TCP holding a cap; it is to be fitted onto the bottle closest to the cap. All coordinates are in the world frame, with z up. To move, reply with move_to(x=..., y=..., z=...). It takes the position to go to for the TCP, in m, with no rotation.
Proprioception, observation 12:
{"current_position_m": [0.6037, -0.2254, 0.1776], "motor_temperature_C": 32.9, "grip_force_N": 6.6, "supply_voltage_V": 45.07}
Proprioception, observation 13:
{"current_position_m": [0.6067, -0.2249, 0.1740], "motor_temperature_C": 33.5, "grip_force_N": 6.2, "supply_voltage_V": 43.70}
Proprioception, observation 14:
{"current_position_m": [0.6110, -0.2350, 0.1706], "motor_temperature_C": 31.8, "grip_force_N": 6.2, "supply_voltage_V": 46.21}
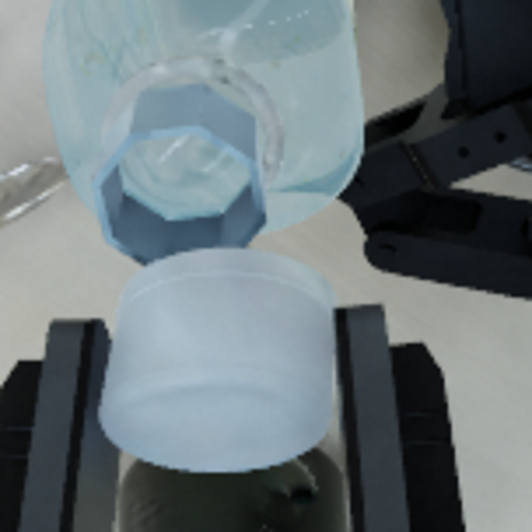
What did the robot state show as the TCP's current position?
[0.6110, -0.2350, 0.1706]
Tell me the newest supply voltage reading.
46.21 V
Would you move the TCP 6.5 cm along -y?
move_to(x=0.6110, y=-0.3000, z=0.1706)
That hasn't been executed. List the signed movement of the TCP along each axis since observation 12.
[0.0073, -0.0096, -0.0070]
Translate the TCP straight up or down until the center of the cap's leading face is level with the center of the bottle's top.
move_to(x=0.6110, y=-0.2350, z=0.1582)
